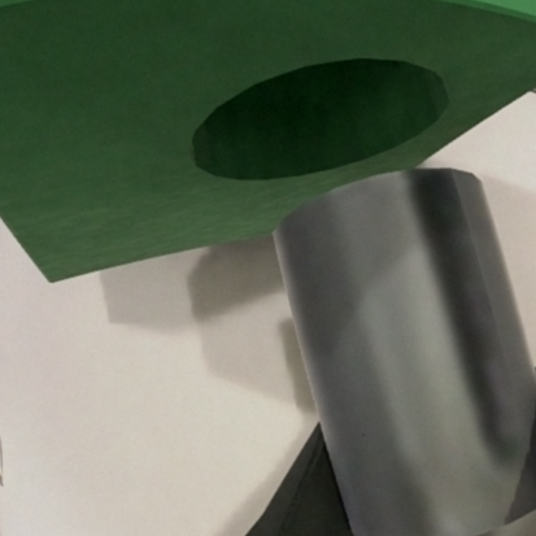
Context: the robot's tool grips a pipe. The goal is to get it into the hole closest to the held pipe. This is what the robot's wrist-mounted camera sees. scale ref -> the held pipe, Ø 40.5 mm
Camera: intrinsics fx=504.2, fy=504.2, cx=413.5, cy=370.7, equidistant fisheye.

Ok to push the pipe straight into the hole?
No. Swing the pipe's back end 5 deg farther from the camera, pivoting on its leading end. Move the pipe 6.4 mm left and 10.0 mm closer to the camera. Then slide it straight in.
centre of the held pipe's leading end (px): [378, 214]
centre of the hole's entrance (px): [321, 129]
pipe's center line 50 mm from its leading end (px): [446, 469]
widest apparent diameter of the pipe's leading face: 215 px
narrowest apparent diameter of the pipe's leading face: 64 px
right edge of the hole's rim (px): [450, 101]
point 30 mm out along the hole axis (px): [360, 290]
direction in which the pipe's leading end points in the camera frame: [-0.26, -0.97, -0.02]
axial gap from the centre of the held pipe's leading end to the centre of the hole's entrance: 15.8 mm
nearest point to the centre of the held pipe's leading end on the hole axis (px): [341, 211]
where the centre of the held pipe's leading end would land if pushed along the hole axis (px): [359, 140]
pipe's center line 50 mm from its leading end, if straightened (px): [441, 465]
